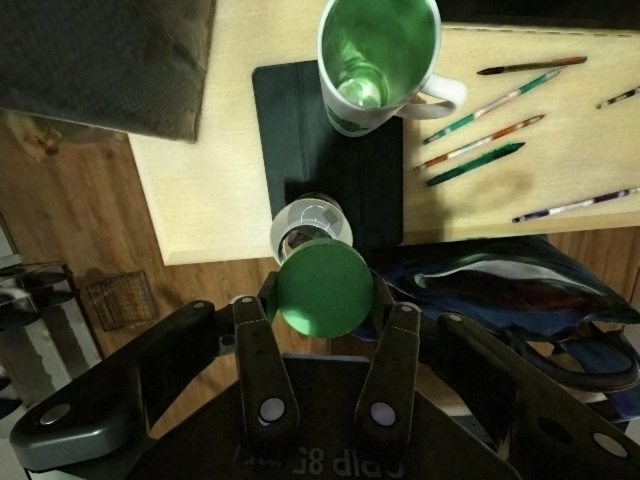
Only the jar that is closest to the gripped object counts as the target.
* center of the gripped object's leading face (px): (324, 282)
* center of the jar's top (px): (307, 253)
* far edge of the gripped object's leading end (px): (318, 323)
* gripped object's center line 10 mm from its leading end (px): (324, 288)
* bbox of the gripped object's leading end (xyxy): [279, 238, 369, 324]
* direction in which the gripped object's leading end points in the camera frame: [0.01, -0.16, 0.99]
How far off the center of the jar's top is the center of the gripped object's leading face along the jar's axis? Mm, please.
Unclear from this far: roughly 27 to 47 mm. A closer look would help.
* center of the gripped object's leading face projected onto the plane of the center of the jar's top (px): (324, 262)
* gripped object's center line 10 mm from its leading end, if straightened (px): (324, 289)
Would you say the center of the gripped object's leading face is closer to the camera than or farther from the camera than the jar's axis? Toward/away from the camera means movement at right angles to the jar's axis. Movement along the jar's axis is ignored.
farther
